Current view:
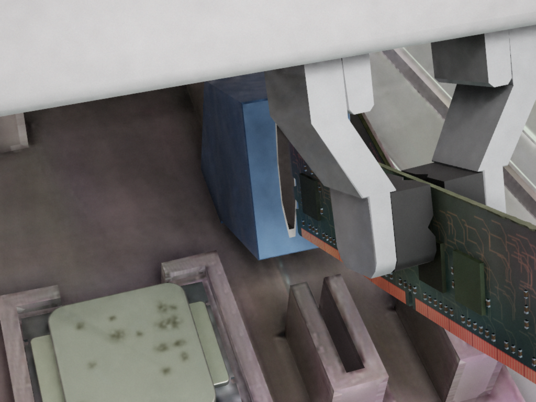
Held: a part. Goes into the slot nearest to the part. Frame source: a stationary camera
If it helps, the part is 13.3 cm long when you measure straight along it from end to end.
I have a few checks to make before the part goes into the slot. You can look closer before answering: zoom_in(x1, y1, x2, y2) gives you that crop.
zoom_in(206, 70, 536, 400)
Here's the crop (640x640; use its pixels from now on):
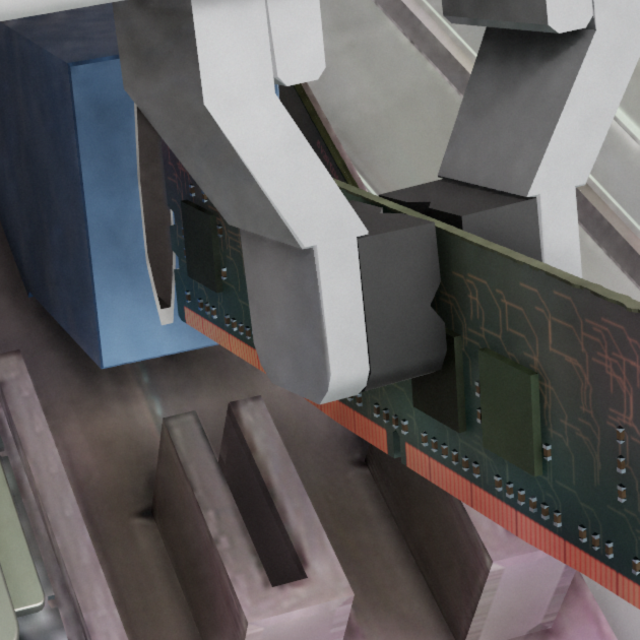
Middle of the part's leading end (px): [172, 216]
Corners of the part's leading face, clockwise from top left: [158, 112], [166, 110], [186, 316], [178, 318]
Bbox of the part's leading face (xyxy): [158, 110, 186, 318]
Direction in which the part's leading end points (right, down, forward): [-0.39, -0.23, 0.89]
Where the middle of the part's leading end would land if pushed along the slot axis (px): [159, 206]
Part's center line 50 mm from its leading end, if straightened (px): [311, 319]
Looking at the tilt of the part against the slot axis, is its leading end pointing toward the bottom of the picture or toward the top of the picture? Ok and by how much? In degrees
Down, 1 deg
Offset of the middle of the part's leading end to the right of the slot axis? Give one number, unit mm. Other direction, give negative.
+1
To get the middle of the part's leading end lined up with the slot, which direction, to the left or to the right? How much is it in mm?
Left, 1 mm
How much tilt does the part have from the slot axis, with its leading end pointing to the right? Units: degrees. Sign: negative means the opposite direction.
-5
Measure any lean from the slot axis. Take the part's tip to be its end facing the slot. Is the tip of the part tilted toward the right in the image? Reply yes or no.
no
